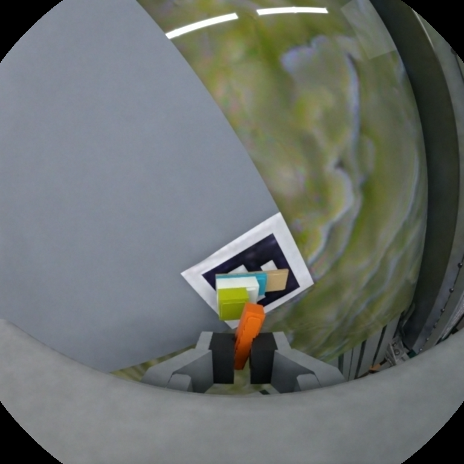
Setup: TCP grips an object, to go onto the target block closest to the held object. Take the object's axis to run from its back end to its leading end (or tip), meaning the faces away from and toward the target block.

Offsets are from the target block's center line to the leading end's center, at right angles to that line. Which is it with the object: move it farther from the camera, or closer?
Move it farther from the camera, 2 mm.
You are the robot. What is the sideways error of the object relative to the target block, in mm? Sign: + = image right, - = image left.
+3 mm
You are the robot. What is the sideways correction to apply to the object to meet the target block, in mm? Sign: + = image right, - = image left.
-3 mm
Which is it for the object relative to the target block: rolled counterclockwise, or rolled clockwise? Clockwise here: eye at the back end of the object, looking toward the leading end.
clockwise
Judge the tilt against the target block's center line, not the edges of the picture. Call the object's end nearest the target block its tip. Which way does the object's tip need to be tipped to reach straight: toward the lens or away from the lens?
Toward the lens, by 19°.
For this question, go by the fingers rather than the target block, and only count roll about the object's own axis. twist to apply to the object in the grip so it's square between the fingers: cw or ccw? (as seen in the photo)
ccw
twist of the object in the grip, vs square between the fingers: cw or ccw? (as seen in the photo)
cw
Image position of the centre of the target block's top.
(234, 312)
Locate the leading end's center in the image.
(244, 332)
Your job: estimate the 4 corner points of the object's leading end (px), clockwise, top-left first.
(246, 301), (262, 305), (242, 357), (227, 354)
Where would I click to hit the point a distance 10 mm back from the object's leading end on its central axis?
(244, 344)
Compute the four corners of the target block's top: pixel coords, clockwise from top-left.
(221, 303), (248, 301), (246, 319), (221, 321)
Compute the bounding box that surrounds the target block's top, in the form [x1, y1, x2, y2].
[221, 301, 248, 321]
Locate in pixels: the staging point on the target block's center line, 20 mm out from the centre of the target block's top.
(240, 341)
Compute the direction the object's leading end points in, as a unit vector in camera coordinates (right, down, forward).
[0.04, -0.08, 1.00]
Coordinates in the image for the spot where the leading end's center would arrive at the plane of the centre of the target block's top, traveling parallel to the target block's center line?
(238, 309)
